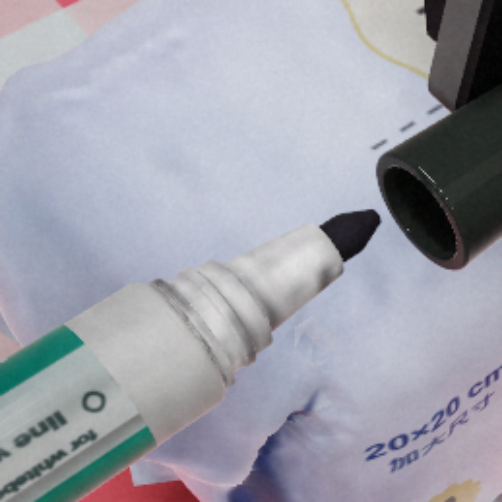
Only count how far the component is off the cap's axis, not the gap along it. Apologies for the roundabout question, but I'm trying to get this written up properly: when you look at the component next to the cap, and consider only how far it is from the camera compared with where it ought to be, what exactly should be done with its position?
Move it closer to the camera
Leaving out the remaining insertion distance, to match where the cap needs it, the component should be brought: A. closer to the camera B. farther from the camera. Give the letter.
A
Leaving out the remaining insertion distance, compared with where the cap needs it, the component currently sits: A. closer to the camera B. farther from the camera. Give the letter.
B
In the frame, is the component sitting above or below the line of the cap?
Above
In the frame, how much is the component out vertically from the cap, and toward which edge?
2.7 mm, toward the top edge
